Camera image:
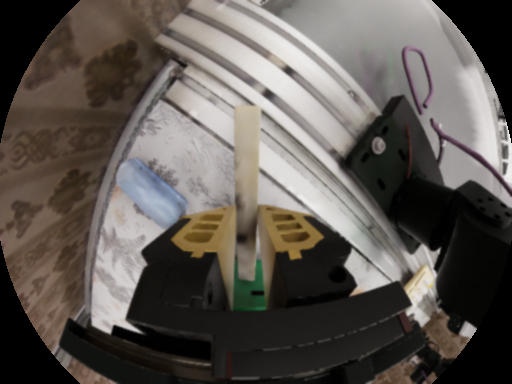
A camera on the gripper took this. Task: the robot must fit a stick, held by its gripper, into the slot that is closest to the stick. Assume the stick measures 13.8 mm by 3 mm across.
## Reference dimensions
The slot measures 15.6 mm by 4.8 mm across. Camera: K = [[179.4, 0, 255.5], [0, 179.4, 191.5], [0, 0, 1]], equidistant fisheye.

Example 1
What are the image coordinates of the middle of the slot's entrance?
(261, 293)

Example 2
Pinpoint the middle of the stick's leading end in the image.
(246, 279)

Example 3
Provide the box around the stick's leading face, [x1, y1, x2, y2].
[238, 276, 254, 281]

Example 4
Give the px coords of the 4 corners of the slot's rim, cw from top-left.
(252, 291), (270, 290), (271, 294), (252, 295)

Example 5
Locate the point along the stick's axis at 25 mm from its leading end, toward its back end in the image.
(246, 259)

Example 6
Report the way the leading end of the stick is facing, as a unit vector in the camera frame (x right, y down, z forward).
[-0.03, 0.91, 0.42]

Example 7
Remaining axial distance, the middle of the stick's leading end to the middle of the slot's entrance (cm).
0.74 cm

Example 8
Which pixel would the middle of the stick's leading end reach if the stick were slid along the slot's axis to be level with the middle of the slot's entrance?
(246, 284)

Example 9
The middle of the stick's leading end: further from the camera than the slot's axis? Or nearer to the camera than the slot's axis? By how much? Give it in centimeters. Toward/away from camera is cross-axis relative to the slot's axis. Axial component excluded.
0.91 cm further

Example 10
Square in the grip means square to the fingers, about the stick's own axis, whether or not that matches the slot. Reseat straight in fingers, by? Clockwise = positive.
-10°

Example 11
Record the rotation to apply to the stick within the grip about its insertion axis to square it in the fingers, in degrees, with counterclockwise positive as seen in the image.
+10°

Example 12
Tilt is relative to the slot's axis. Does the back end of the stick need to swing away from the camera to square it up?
Yes

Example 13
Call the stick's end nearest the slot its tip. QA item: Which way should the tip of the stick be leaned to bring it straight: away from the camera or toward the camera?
The tip should be leaned 8° toward the camera.
